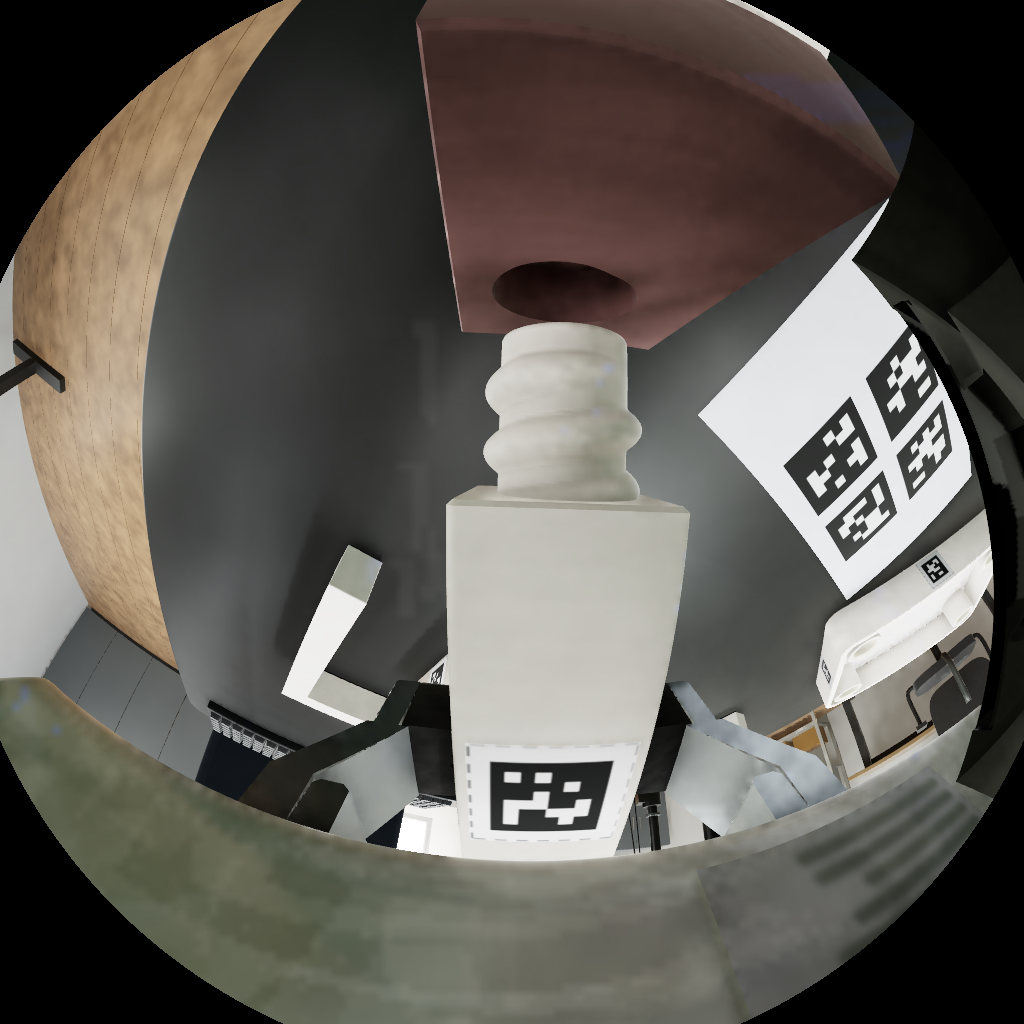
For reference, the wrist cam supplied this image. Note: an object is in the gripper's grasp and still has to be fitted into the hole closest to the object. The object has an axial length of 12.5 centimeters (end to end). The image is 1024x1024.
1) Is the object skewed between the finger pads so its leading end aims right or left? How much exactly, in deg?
right, 1°
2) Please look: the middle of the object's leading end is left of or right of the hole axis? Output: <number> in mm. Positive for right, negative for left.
0
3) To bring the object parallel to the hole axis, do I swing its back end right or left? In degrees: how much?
left, 1°
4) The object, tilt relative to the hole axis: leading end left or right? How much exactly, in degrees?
left, 1°
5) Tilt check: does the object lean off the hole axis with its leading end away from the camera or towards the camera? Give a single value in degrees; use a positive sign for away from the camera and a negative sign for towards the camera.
-1
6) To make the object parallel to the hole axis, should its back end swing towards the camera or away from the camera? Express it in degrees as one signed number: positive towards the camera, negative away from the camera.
1
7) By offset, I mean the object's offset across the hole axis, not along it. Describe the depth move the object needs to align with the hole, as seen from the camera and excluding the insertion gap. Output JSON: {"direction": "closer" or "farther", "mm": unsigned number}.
{"direction": "farther", "mm": 3}
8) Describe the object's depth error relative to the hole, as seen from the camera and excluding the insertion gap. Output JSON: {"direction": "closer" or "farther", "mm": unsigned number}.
{"direction": "closer", "mm": 3}
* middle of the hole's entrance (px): [566, 296]
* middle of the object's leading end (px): [564, 342]
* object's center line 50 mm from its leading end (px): [552, 636]
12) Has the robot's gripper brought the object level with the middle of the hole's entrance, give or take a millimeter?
no
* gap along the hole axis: 10 mm
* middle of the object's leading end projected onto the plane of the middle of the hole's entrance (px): [565, 289]
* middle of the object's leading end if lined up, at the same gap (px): [565, 347]
